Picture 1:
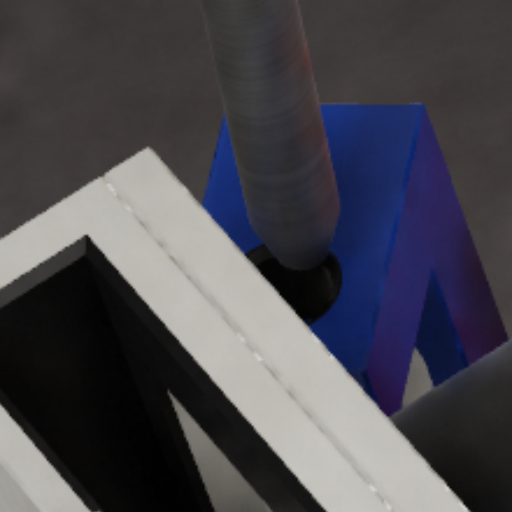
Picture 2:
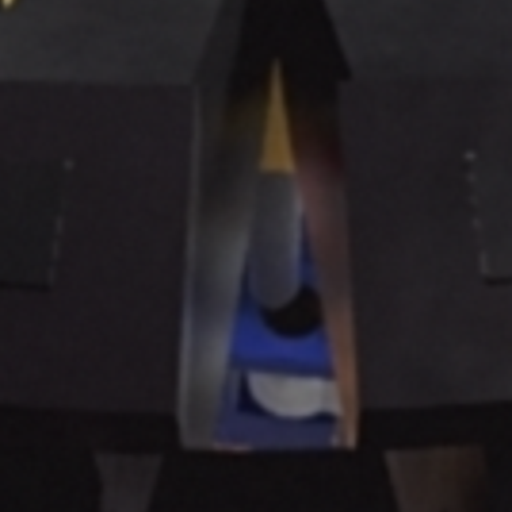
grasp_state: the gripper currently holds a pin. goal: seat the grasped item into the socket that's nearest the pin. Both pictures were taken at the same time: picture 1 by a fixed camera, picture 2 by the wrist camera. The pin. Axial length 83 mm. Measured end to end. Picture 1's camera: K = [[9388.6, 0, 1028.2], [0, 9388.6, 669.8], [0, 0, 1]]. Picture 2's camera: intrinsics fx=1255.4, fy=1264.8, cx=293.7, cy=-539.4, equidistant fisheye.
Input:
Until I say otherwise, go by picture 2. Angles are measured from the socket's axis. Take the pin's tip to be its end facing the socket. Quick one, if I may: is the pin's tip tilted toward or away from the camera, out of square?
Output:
Toward
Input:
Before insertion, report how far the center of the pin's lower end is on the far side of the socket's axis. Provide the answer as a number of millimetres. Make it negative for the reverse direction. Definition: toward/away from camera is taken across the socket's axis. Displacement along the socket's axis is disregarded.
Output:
1.8
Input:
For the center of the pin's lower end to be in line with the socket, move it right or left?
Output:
Right
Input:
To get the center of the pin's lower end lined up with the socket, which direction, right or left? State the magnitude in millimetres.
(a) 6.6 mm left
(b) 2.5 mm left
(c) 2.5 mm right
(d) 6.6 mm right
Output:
c
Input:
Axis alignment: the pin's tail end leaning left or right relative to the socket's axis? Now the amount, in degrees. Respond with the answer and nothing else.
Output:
Right, 1°
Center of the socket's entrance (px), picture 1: [281, 287]
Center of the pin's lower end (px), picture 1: [303, 250]
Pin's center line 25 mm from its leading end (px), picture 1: [257, 41]
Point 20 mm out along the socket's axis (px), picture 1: [218, 120]
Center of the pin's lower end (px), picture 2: [274, 298]
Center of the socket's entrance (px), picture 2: [292, 310]
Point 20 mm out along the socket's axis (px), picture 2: [290, 266]
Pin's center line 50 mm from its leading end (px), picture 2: [271, 124]
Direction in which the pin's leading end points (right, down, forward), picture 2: [-0.01, 0.88, 0.47]
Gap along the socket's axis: 0.9 mm
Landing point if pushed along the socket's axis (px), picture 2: [274, 299]
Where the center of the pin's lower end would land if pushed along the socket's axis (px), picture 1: [305, 258]
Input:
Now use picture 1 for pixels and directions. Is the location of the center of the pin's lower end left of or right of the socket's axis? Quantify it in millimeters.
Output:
Right, 2.5 mm
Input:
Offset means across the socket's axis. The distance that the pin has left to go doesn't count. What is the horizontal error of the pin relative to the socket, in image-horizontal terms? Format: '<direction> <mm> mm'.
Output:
right 2.5 mm
